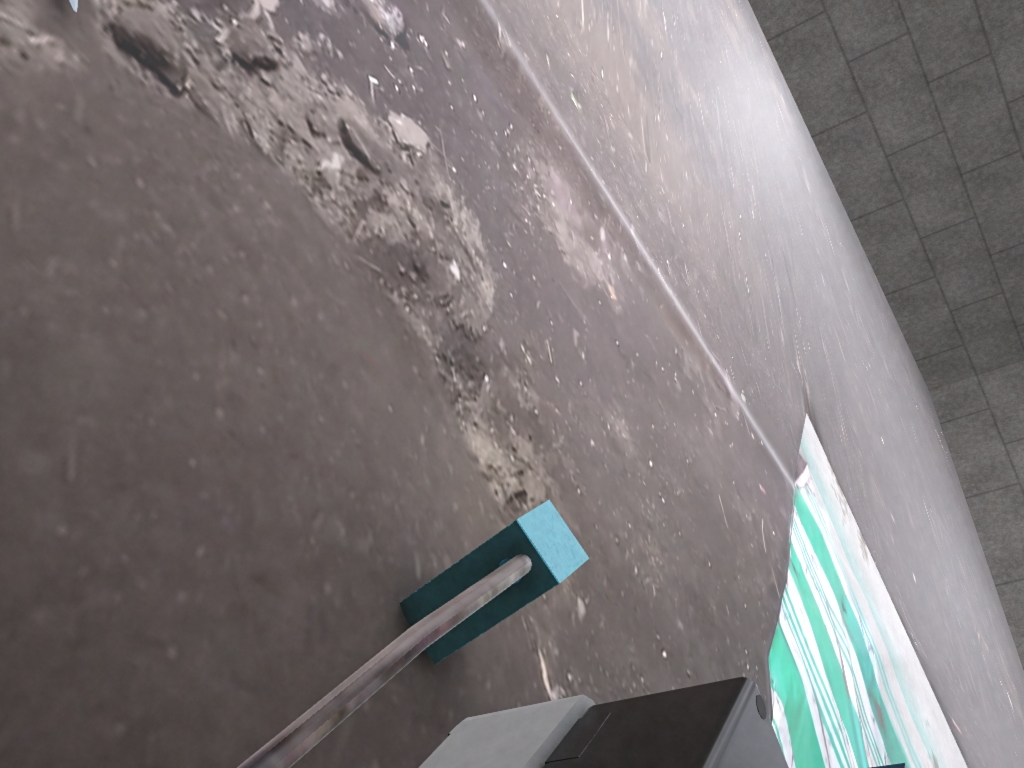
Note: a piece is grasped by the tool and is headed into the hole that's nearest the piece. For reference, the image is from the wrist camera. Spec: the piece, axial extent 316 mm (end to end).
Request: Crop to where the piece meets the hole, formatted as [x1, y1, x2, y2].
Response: [460, 520, 560, 620]
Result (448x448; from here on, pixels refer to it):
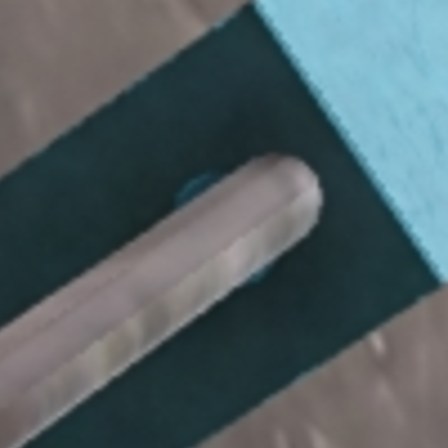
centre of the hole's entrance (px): (225, 229)
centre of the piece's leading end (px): (290, 188)
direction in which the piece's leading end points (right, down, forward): [0.41, -0.13, 0.90]
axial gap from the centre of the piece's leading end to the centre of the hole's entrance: 0.0 mm
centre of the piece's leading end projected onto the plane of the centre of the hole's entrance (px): (290, 188)
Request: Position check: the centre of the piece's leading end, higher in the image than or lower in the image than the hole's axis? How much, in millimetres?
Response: 4.4 mm higher
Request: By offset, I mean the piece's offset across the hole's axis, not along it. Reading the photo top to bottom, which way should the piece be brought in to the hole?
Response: Toward the bottom
